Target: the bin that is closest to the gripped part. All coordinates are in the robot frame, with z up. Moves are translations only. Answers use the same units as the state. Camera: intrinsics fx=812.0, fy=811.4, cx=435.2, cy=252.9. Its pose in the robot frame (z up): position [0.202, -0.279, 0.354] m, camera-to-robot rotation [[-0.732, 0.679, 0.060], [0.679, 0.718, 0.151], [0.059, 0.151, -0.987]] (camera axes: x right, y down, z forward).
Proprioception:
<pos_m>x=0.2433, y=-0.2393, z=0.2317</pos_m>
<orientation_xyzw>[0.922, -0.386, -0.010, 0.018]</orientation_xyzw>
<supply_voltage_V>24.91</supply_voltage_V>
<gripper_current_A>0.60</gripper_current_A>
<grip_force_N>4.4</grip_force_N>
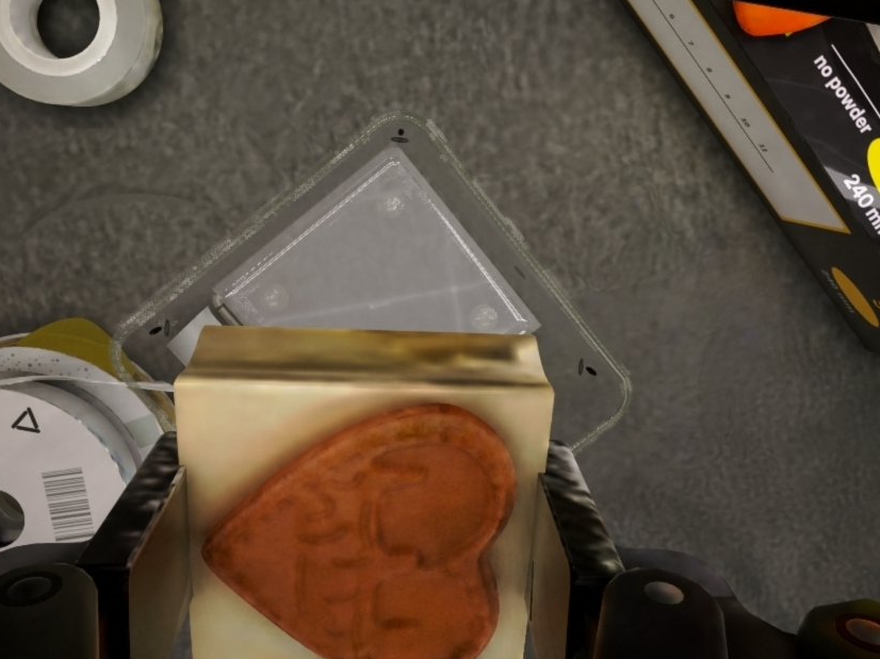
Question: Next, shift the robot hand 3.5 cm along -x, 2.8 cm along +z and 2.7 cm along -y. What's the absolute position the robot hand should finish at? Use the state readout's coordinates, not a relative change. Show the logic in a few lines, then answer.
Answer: Now at x=0.2433, y=-0.2393, z=0.2317
Move by x=-0.0350, y=-0.0270, z=0.0280
x: 0.2433 - 0.0350 = 0.2083
y: -0.2393 - 0.0270 = -0.2663
z: 0.2317 + 0.0280 = 0.2597
Answer: x=0.2083, y=-0.2663, z=0.2597
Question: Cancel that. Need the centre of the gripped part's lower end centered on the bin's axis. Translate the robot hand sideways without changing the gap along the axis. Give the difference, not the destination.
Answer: x=0.0041, y=0.0055, z=0.0000
